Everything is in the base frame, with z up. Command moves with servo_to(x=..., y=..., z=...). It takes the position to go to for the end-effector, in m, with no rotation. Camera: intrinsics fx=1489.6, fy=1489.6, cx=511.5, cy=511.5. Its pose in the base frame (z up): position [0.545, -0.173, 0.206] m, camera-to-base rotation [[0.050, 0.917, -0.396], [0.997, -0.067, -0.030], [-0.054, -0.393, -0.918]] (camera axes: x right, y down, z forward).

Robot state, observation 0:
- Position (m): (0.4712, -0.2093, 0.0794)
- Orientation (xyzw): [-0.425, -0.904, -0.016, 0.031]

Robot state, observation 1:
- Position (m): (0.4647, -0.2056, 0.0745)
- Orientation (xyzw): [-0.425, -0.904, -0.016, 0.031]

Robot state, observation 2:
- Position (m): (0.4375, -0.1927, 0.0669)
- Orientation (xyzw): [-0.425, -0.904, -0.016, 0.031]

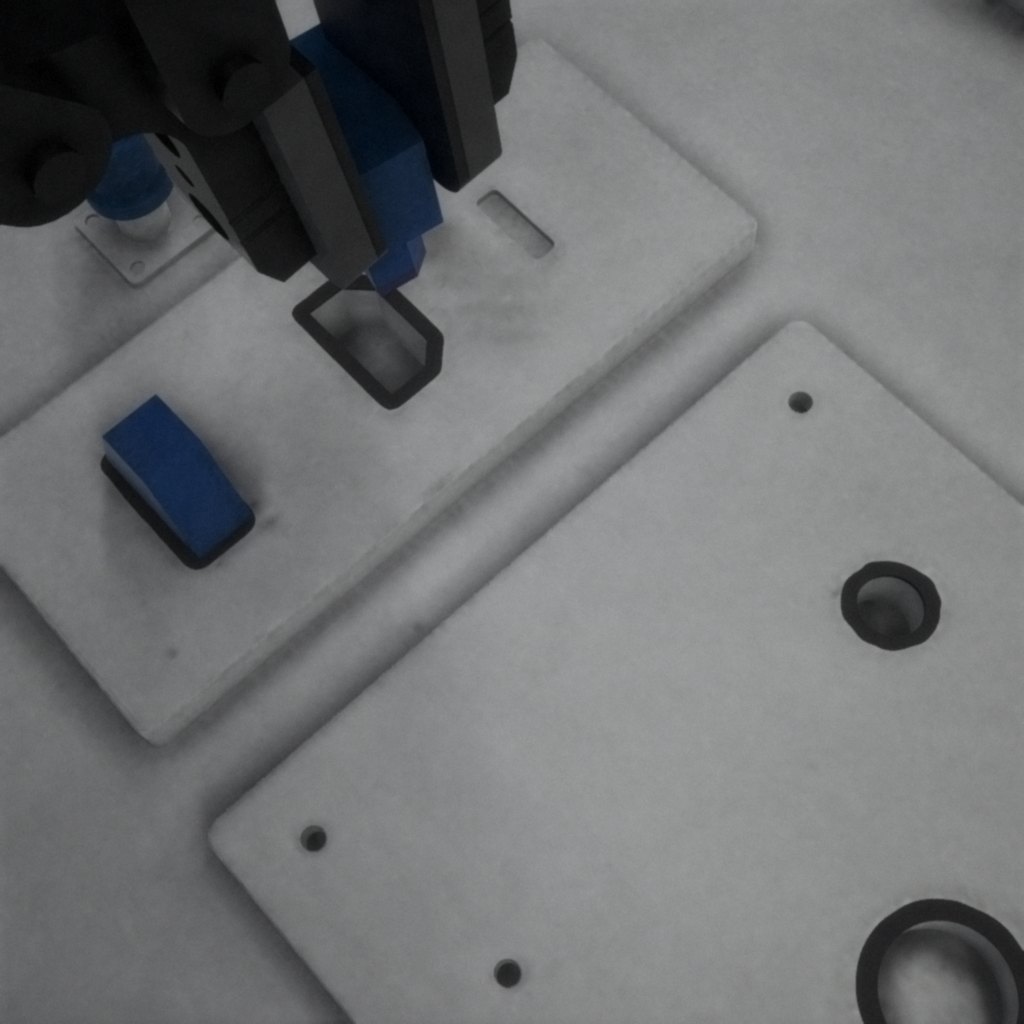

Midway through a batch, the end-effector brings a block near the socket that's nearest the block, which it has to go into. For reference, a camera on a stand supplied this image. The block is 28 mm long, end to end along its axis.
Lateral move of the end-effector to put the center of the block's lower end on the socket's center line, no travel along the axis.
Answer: servo_to(x=0.4362, y=-0.1967, z=0.0669)
